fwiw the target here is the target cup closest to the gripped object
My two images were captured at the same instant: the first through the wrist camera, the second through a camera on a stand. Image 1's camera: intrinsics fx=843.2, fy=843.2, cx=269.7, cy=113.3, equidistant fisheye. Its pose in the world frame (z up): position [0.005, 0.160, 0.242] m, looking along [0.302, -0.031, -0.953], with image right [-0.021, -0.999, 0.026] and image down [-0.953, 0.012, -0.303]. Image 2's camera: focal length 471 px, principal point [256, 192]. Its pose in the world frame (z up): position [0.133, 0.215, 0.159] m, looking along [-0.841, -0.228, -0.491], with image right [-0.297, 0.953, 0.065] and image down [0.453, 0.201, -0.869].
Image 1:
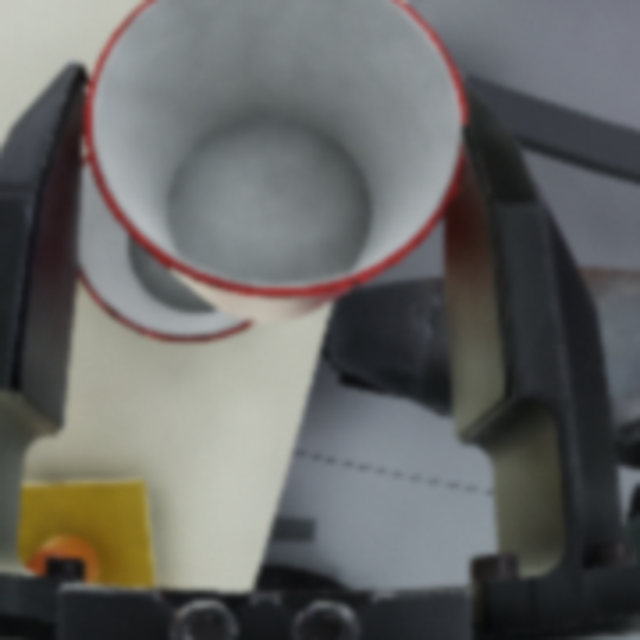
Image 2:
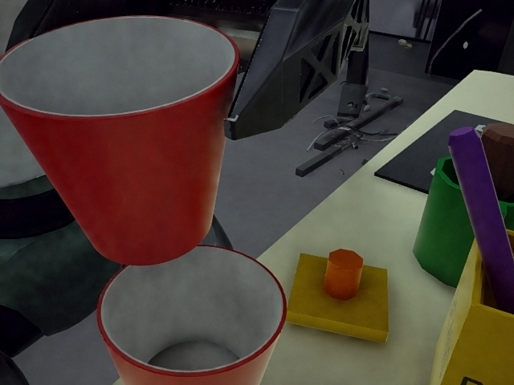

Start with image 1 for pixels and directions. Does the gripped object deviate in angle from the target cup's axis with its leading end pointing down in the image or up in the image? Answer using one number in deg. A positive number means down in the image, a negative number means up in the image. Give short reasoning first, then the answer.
Leading end at [267, 234]
50 mm back along its center line: [278, 107]
If it were straight, that would be at [275, 173]
The difference has a component of 66.9 px up in the image
At about 7.09 px/mm, that's 66.9 / 7.09 = 9.4 mm
Its rear end leans asin(9.4 / 50) = 11° that way, so its leading end points down in the image
Answer: 11

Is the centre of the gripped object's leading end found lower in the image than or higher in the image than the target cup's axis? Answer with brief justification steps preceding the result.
Leading end at [267, 234], target cup at [188, 217]
Gap along the axis ≈ 18.5 mm
Pushed straight in, it lands at [265, 248]
Its miss has a component of 30.6 px down in the image
Scale that way ≈ 4.6 px/mm
Offset = 30.6 / 4.6 = 6.7 mm
Answer: Lower

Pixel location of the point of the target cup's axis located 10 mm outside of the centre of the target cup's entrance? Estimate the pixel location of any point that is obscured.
[184, 208]

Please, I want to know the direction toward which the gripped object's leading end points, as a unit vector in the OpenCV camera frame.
[-0.03, 0.48, 0.88]

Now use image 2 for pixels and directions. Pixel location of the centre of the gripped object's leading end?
[151, 220]

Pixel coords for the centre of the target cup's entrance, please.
[194, 298]

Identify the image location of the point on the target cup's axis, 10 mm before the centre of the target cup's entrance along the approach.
[194, 271]

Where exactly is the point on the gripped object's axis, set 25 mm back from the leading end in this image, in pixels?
[137, 149]

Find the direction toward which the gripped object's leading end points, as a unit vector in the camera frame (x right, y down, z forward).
[0.00, 0.77, 0.64]

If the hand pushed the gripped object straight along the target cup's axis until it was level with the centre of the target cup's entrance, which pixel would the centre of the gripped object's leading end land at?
[154, 270]
